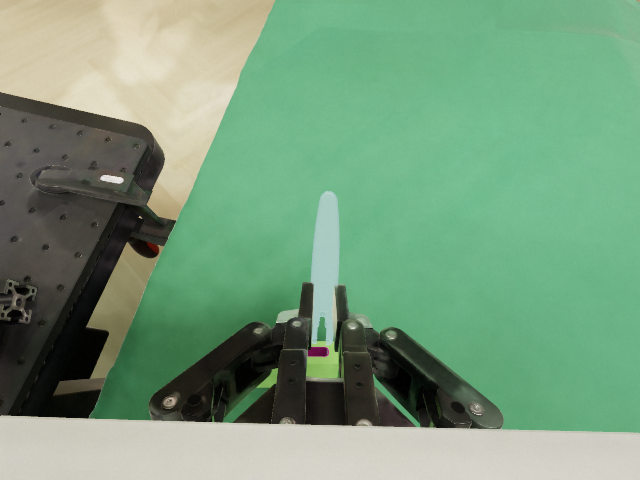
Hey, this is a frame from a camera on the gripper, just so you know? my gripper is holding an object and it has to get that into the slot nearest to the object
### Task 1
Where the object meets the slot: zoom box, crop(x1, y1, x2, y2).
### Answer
crop(250, 240, 370, 360)
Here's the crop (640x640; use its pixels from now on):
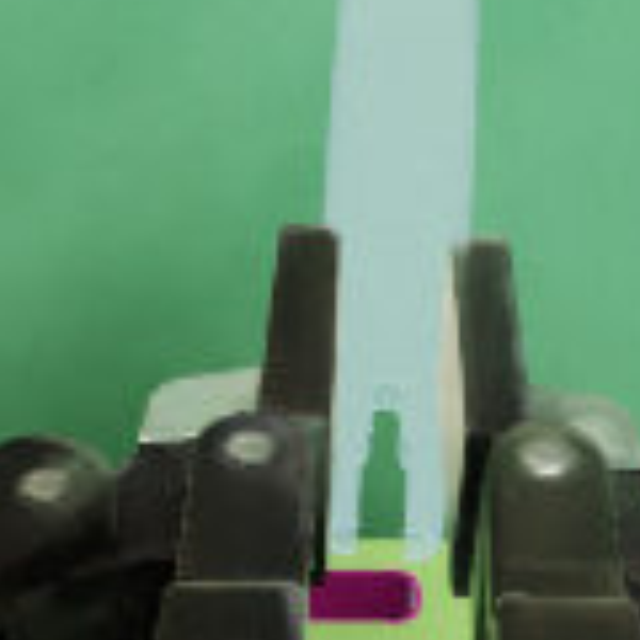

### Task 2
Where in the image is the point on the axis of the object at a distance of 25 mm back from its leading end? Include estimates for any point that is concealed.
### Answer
(387, 402)

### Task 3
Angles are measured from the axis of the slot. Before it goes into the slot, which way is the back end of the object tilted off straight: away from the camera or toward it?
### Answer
The back end is tilted 9° away from the camera.

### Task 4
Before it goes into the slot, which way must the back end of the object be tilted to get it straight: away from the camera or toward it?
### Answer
The back end must be tilted 9° toward the camera.

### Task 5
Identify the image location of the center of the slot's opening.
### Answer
(347, 596)

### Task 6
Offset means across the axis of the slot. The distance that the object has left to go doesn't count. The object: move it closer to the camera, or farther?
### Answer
Closer

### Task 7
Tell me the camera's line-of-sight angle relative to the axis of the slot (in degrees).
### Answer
31 degrees

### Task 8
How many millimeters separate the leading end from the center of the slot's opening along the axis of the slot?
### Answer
11 mm

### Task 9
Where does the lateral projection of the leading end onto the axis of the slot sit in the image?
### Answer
(349, 550)

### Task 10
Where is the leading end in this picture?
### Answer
(380, 540)

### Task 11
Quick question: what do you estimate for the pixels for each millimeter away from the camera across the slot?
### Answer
6.7

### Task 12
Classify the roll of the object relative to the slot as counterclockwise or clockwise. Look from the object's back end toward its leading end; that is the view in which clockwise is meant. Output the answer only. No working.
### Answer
clockwise

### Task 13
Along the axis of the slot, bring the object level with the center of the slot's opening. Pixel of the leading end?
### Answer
(377, 586)

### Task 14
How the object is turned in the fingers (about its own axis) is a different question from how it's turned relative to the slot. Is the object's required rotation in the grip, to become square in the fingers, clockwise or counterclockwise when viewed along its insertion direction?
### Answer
Counterclockwise

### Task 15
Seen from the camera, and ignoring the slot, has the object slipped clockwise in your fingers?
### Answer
Yes
